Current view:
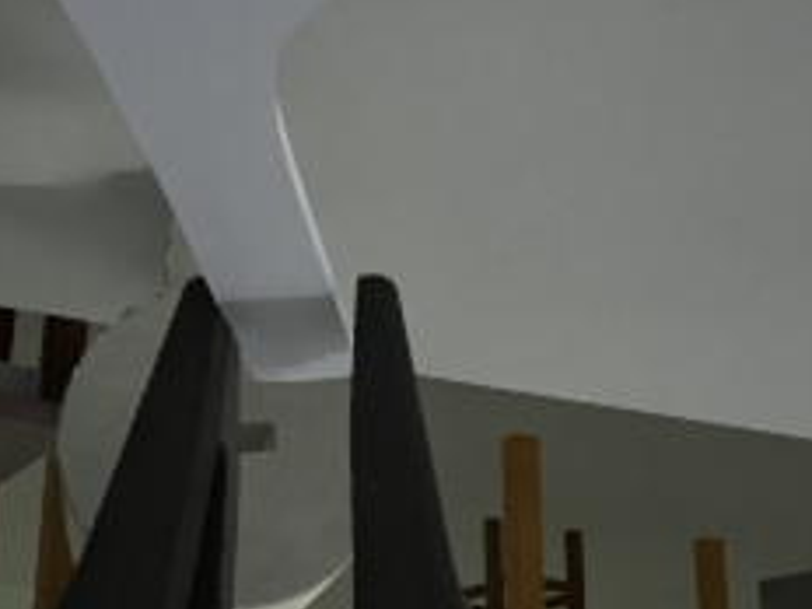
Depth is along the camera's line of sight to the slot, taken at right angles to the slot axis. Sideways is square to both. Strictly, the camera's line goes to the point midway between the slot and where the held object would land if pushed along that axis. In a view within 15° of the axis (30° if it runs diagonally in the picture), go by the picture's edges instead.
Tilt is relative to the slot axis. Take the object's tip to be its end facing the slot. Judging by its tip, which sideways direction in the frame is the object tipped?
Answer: Right
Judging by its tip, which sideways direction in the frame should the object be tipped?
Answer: Left
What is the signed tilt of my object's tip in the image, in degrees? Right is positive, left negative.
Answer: 9.2°
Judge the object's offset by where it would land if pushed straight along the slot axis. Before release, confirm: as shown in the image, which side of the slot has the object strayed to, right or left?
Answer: Right
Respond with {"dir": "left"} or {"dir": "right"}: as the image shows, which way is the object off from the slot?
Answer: {"dir": "right"}
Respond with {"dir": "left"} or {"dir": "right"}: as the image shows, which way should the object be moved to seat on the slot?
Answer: {"dir": "left"}
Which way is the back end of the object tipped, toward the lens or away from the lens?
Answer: Toward the lens
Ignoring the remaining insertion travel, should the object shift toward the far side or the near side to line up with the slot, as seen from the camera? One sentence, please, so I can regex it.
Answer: It should shift toward the far side.
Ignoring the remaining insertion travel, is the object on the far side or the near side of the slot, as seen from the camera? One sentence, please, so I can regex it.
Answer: It is on the near side.
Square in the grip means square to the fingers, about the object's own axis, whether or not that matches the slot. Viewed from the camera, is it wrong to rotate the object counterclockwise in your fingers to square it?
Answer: Yes
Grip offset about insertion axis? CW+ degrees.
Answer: -4.9°
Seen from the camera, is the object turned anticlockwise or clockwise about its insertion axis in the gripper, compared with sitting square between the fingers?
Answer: Anticlockwise
